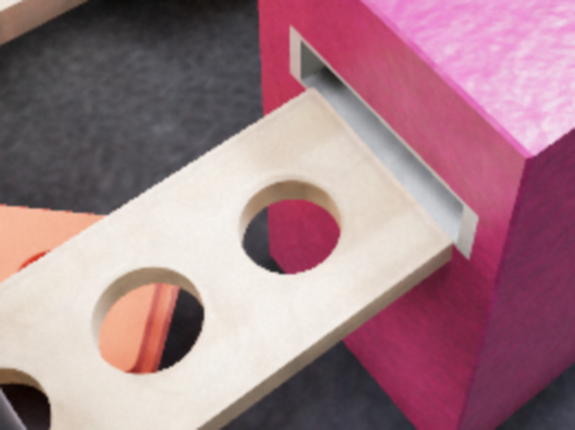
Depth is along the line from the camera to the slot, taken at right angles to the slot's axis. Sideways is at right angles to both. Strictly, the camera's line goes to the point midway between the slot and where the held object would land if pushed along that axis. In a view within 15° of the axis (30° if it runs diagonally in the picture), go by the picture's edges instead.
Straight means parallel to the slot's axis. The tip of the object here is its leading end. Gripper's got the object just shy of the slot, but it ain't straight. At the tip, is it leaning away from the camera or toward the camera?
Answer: Toward
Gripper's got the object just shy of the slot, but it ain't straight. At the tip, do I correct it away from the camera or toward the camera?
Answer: Away
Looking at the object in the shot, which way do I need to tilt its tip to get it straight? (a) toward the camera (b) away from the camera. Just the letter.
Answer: b
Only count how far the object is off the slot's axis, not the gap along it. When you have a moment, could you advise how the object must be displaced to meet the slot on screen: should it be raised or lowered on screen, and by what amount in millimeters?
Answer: Raised, 3.7 mm
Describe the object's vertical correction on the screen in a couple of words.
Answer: Move it up
